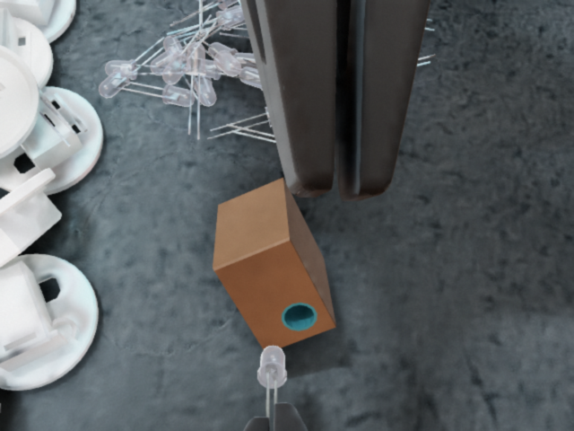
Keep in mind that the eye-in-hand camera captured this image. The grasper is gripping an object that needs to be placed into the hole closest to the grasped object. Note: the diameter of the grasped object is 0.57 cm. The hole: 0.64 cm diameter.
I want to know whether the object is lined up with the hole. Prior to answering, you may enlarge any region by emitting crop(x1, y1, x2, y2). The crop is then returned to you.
crop(160, 221, 370, 431)
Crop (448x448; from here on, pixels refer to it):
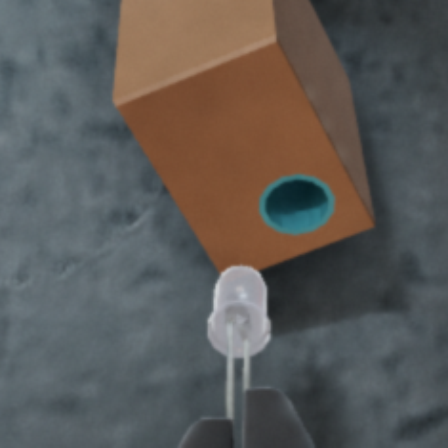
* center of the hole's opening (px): (296, 204)
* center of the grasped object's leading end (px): (241, 277)
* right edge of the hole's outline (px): (328, 202)
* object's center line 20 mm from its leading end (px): (234, 418)
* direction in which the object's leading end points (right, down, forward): [0.01, -0.38, 0.93]
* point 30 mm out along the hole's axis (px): (322, 445)
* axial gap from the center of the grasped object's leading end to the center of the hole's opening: 7.1 mm
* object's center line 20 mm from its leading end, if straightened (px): (249, 443)
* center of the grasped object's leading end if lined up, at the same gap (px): (302, 252)
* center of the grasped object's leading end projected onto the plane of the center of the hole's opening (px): (239, 228)

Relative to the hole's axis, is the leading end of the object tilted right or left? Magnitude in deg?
right, 3°

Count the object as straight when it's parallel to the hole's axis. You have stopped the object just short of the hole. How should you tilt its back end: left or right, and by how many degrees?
Right, 3°

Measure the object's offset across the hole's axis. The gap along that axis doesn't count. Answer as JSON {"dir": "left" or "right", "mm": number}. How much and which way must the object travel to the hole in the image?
{"dir": "right", "mm": 6.0}

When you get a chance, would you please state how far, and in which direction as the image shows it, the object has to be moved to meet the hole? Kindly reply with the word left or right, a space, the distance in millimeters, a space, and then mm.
right 6.0 mm

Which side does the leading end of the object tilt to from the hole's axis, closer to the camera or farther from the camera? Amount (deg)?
farther, 8°

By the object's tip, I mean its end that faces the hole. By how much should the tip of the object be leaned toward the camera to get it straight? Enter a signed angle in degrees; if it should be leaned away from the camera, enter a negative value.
8°

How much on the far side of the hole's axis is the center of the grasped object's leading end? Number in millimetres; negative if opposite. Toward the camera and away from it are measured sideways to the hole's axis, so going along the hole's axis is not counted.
2.4

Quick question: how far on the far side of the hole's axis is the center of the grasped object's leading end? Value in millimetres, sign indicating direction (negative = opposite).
2.4
